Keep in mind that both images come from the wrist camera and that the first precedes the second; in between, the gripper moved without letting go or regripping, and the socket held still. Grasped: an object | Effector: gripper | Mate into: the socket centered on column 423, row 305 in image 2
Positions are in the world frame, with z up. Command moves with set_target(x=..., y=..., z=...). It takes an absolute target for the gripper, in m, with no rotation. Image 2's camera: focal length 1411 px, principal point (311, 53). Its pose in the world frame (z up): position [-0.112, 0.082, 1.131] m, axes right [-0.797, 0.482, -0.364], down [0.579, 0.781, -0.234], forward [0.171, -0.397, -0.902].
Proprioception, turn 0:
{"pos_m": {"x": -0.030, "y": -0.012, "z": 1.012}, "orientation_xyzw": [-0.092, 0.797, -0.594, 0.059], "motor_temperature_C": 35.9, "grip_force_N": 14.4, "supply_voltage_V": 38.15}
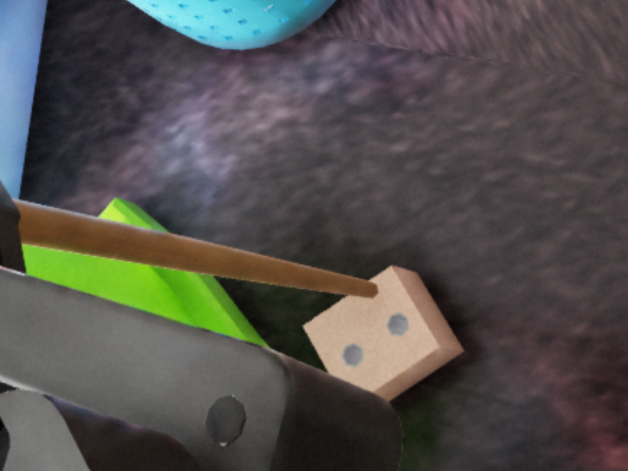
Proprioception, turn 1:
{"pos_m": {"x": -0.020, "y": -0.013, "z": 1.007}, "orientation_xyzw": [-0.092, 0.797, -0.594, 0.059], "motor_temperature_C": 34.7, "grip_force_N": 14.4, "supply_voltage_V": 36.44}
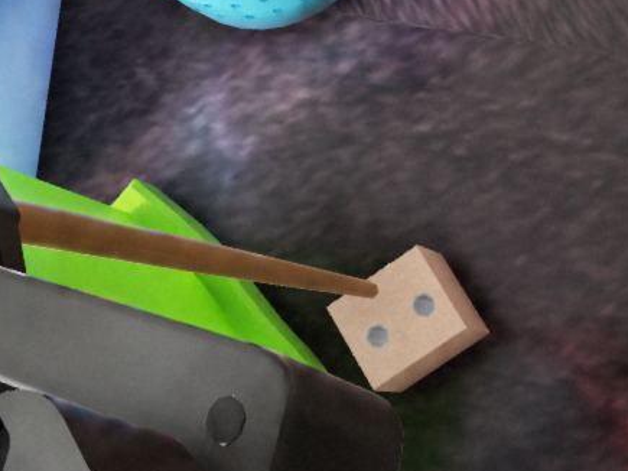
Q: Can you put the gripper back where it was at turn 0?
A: set_target(x=-0.030, y=-0.012, z=1.012)

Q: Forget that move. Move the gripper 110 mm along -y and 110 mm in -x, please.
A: set_target(x=-0.130, y=-0.123, z=1.007)

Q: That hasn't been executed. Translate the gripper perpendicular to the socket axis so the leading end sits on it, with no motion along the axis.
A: set_target(x=-0.026, y=-0.007, z=1.007)
